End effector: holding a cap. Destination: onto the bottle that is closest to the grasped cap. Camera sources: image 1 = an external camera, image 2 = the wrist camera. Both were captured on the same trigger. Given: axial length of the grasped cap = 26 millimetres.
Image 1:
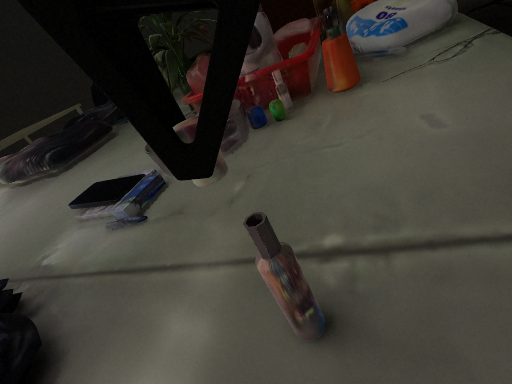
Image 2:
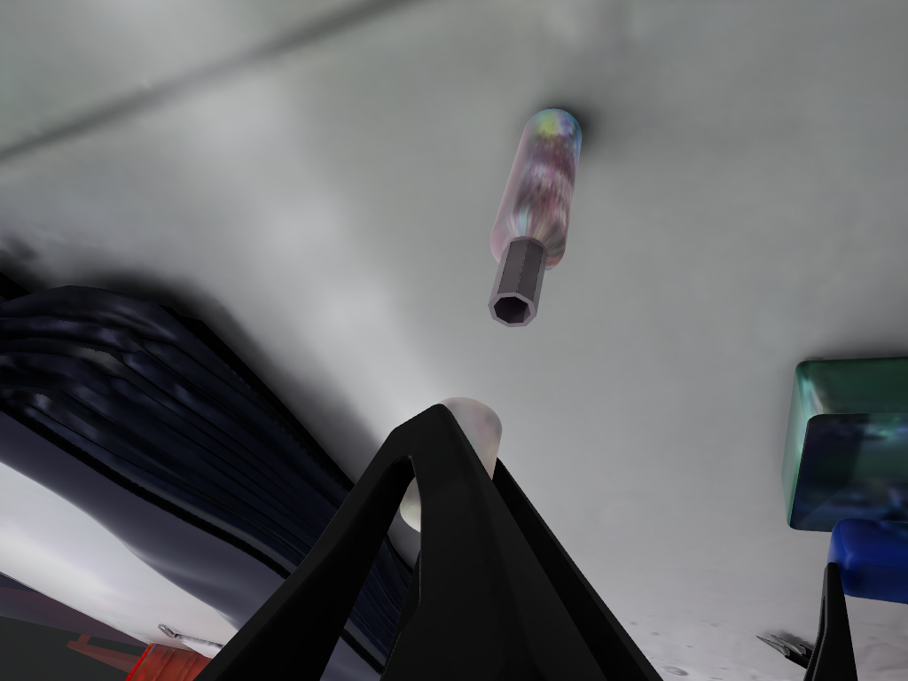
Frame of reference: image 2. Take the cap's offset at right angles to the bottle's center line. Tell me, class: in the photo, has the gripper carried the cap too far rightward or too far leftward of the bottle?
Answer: It has carried it too far leftward.
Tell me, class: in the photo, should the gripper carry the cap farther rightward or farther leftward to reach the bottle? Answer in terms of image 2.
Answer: It should carry it farther rightward.
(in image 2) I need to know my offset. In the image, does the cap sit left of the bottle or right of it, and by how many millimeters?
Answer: Left of it, 4.2 mm
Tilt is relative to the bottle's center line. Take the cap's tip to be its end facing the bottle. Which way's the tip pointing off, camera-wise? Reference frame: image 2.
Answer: Away from the camera.
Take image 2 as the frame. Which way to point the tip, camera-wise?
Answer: Toward the camera.
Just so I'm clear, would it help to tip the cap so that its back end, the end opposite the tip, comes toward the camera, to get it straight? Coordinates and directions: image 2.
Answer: No
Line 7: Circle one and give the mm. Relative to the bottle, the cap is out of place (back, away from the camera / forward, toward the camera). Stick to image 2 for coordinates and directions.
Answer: Back, away from the camera, 6.6 mm
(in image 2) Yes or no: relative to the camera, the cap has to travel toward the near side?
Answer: Yes
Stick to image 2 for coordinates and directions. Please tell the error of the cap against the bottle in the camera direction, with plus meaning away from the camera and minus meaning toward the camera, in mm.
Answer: +6.6 mm
